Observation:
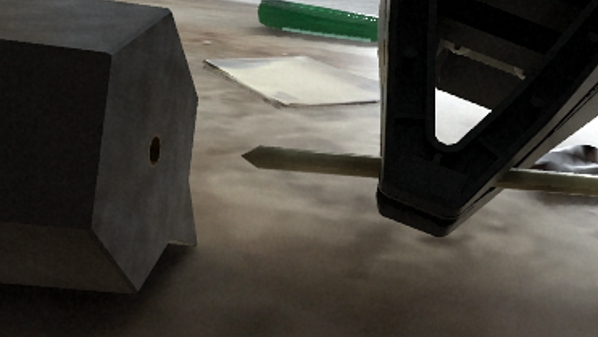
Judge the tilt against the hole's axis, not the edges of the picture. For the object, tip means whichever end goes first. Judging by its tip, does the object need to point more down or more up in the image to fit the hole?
up
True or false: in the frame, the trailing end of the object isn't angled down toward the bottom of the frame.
True
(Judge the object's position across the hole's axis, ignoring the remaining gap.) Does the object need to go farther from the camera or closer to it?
Closer to the camera, by 4 mm.
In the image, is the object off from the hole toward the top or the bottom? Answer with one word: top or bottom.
top
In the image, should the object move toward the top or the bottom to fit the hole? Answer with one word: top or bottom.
bottom
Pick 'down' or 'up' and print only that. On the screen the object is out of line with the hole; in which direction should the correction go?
down
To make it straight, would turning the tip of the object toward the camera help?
No
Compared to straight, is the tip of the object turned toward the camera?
Yes
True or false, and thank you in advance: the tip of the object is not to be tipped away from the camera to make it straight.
False
